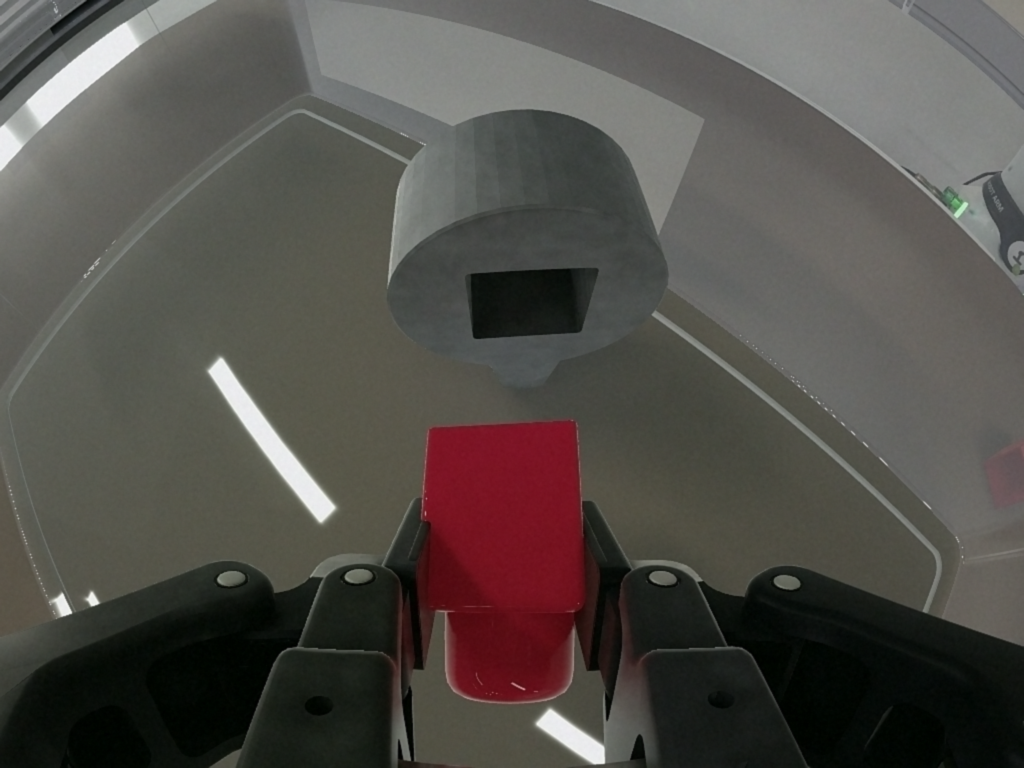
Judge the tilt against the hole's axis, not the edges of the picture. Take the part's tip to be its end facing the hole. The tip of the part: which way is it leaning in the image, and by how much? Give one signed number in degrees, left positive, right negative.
-4°
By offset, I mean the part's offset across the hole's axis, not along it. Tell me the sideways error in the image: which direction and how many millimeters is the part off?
Left, 8 mm
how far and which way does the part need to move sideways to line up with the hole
8 mm right
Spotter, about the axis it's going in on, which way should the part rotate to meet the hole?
Clockwise
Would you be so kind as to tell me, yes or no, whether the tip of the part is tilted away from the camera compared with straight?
Yes
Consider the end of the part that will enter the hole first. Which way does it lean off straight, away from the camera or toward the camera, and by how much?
Away from the camera, 7°
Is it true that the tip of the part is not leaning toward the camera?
Yes
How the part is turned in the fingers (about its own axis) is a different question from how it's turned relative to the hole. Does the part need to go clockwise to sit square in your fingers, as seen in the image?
Yes
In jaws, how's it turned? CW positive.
-10°
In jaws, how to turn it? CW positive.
+10°
